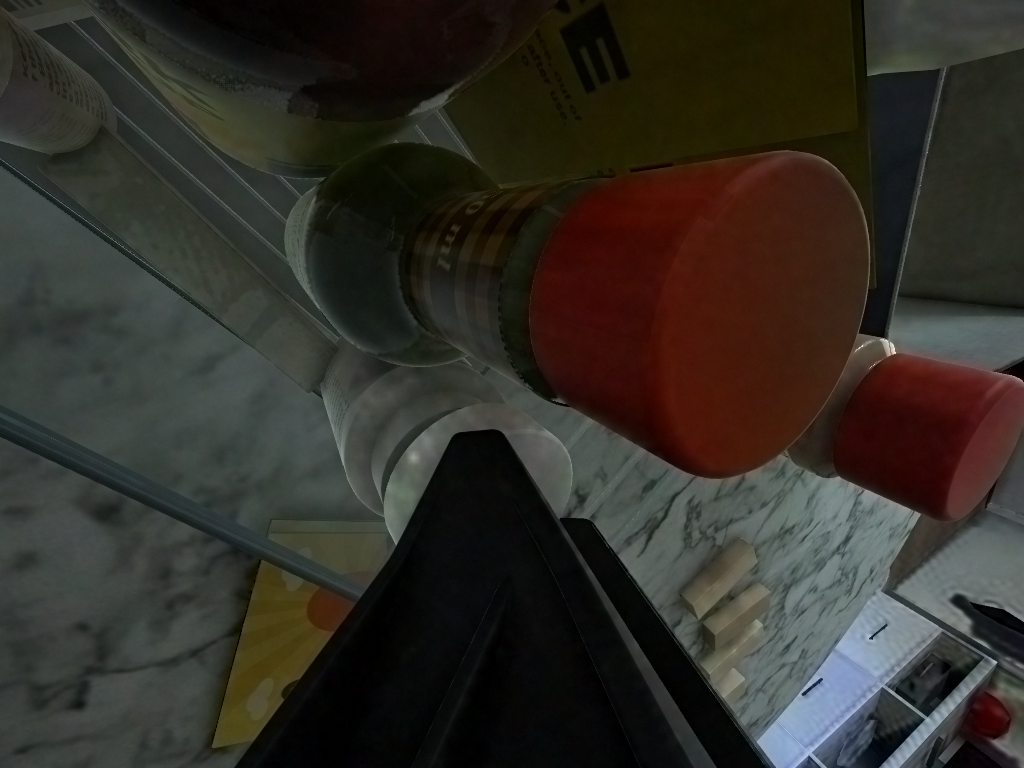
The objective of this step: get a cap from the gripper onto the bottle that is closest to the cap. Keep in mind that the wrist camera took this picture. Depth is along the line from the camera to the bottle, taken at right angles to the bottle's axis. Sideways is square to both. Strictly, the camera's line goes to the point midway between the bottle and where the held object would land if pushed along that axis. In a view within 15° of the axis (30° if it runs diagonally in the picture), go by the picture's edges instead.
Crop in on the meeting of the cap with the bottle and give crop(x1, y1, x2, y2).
crop(300, 300, 590, 590)
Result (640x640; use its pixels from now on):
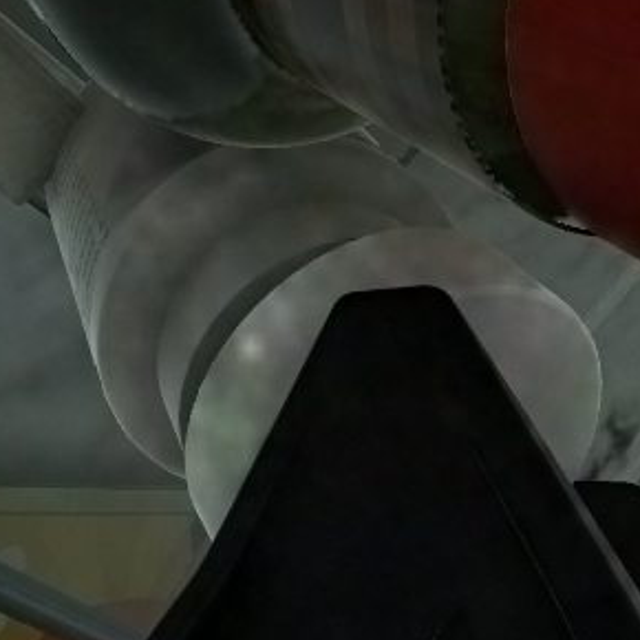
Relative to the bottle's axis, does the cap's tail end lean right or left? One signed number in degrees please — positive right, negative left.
1
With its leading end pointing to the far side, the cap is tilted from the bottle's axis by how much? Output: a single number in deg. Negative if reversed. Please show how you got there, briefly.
Leading end at (374, 400)
10 mm back along its center line: (415, 451)
If it were straight, that would be at (407, 444)
The difference has a component of 10.9 px to the far side
At about 6.88 px/mm, that's 10.9 / 6.88 = 1.6 mm
Its tail end leans asin(1.6 / 10) = 9° that way, so its leading end points to the near side
Answer: -9
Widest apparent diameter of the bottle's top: 336 px
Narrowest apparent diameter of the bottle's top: 263 px
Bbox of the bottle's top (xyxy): [183, 237, 489, 533]
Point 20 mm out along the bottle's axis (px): (410, 479)
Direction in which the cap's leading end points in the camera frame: [-0.53, -0.40, 0.75]
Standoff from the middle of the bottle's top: 5.0 mm
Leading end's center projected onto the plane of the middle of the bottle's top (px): (359, 381)
